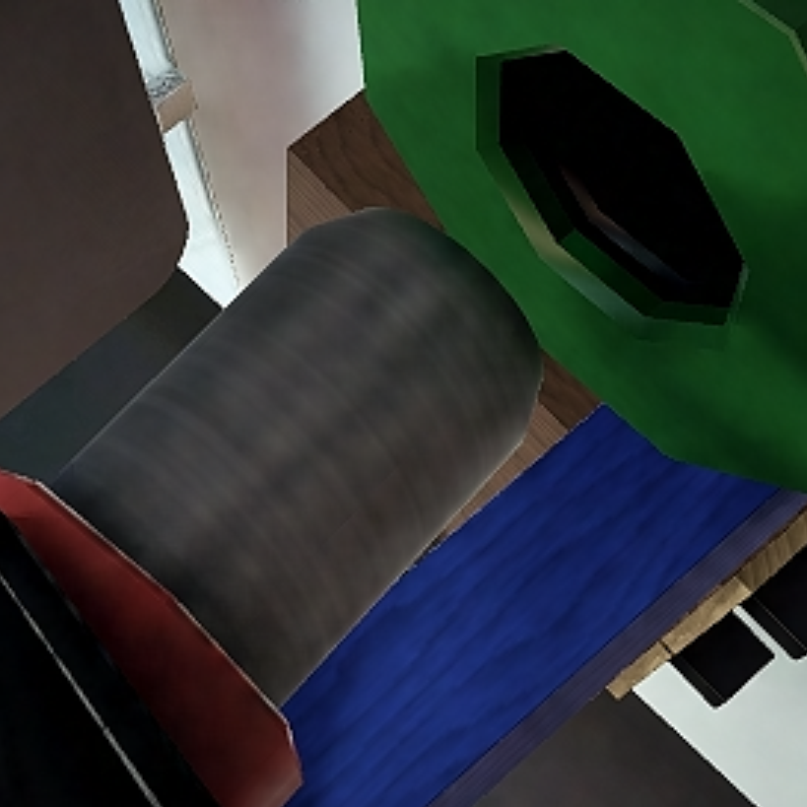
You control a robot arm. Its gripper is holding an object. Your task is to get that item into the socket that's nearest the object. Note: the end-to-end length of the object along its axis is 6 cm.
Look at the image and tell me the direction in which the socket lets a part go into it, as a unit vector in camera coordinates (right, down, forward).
[0.76, -0.63, 0.17]

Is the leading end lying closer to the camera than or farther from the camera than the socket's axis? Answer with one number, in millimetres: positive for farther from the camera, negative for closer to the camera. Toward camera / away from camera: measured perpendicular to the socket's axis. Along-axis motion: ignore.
0.4

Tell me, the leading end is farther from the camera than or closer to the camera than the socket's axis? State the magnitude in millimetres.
farther, 0.4 mm

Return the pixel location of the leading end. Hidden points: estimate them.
(445, 303)

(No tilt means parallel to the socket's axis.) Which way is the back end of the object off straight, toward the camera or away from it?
Toward the camera, by 3.2°.

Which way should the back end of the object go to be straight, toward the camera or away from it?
Away from the camera, by 3.2°.

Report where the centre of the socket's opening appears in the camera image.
(601, 204)

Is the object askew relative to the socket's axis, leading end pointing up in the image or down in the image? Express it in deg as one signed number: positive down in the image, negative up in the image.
-6.3

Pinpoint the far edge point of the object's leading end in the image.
(407, 336)

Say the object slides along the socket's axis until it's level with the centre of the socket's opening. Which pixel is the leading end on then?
(584, 188)

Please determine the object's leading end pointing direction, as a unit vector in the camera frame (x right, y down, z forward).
[0.67, -0.71, 0.22]

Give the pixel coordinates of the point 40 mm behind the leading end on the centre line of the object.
(110, 652)
